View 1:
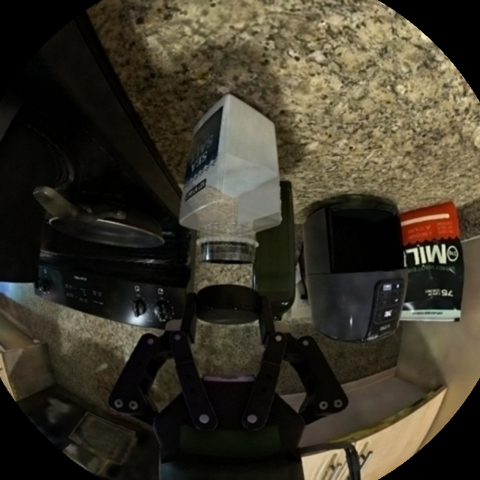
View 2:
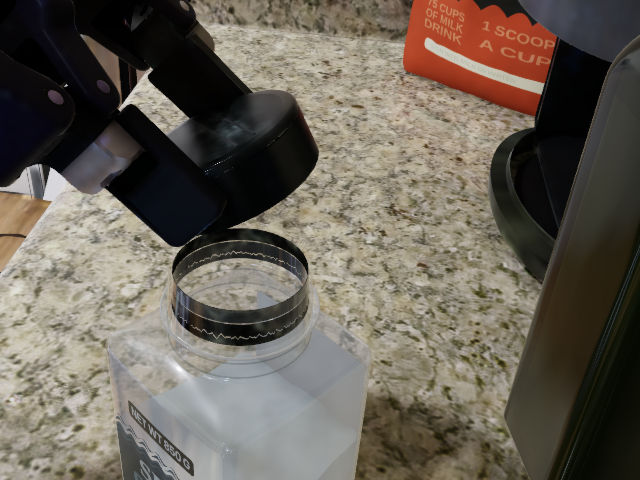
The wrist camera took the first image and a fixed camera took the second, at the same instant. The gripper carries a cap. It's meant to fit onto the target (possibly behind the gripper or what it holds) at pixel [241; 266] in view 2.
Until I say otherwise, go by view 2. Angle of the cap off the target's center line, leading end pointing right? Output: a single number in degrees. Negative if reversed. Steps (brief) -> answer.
Leading end at (240, 185)
10 mm back along its center line: (226, 158)
If it were straight, that would be at (240, 157)
The difference has a component of 14.3 px left
At about 3.24 px/mm, that's 14.3 / 3.24 = 4.4 mm
Its rear end leans asin(4.4 / 10) = 26° that way, so its leading end points right
=> 26
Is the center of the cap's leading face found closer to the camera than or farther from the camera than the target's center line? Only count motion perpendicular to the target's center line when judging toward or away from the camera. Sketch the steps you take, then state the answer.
View 2: leading end at (240, 185), target at (241, 266)
View 1: leading end at (228, 297), target at (226, 262)
Let g be the gap along the axis, d the offset away from view 2's camera, and s the offset to the right in view 2
s ≈ -0.4 mm
In view 2 it looks 25.7 mm out along the axis: 0.8 g + 0.6 d = 25.7
In view 1 it looks 2.1 mm across the axis (right is positive): 0.97 d + 0.23 s = 2.1
Solving: g = 30.4 mm, d = 2.3 mm
=> Farther
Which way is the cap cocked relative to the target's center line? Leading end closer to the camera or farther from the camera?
Closer
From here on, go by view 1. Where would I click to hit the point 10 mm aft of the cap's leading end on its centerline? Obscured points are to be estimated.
(228, 307)
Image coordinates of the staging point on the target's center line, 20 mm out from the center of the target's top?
(226, 284)
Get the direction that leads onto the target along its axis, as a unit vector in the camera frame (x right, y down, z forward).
[0.02, -0.98, 0.20]
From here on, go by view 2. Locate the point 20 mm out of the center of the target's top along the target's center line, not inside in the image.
(241, 216)
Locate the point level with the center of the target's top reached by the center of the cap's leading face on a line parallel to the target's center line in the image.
(239, 262)
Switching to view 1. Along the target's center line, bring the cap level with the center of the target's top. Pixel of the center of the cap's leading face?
(229, 262)
